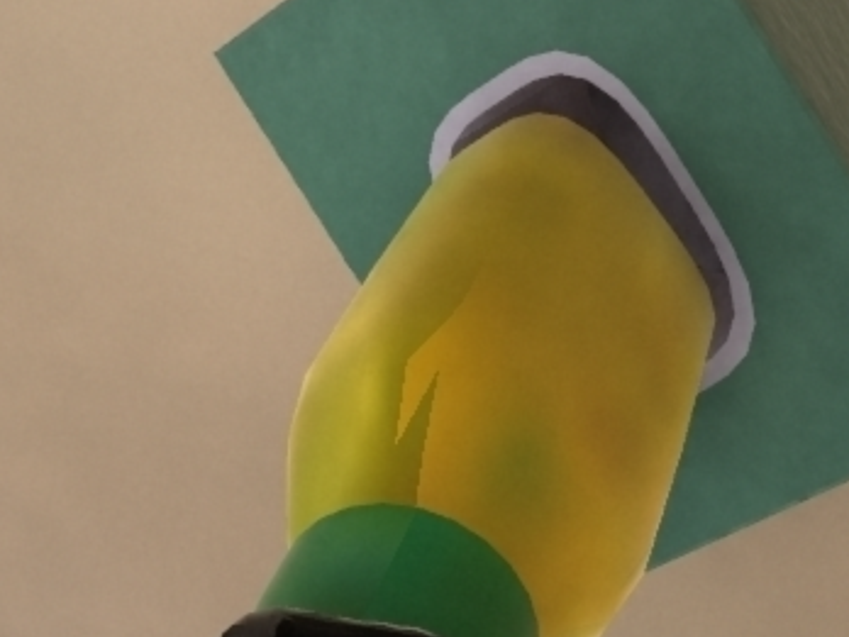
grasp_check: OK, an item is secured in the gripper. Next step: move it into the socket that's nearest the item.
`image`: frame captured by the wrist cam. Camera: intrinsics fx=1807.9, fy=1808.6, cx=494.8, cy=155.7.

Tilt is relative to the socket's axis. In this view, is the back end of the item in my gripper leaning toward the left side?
No
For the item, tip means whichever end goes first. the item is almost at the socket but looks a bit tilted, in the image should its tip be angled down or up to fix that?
its tip should be angled down.
